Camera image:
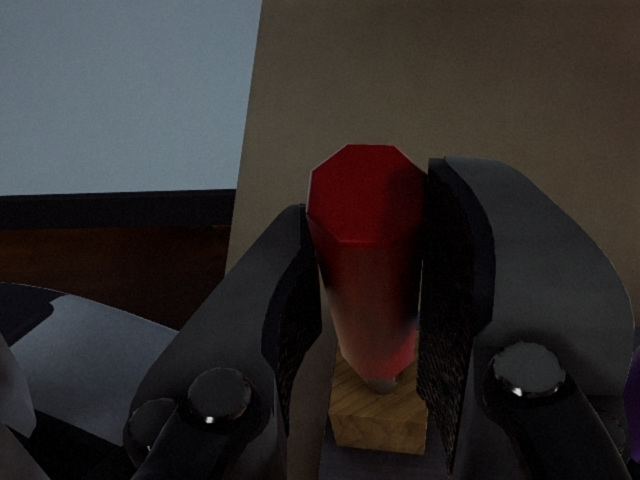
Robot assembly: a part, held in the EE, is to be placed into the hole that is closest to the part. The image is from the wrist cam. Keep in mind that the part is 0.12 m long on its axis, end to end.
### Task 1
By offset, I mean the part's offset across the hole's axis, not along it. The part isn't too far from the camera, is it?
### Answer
No, it isn't.
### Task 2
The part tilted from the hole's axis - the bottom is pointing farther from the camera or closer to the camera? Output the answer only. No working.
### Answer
farther
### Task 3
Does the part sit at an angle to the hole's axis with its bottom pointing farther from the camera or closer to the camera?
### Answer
farther
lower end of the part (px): (381, 382)
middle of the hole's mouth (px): (381, 371)
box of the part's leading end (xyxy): [367, 368, 395, 395]
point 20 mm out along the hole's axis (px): (379, 345)
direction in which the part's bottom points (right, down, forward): [0.10, 0.43, 0.90]
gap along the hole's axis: 1.1 mm
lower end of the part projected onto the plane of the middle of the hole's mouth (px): (381, 383)
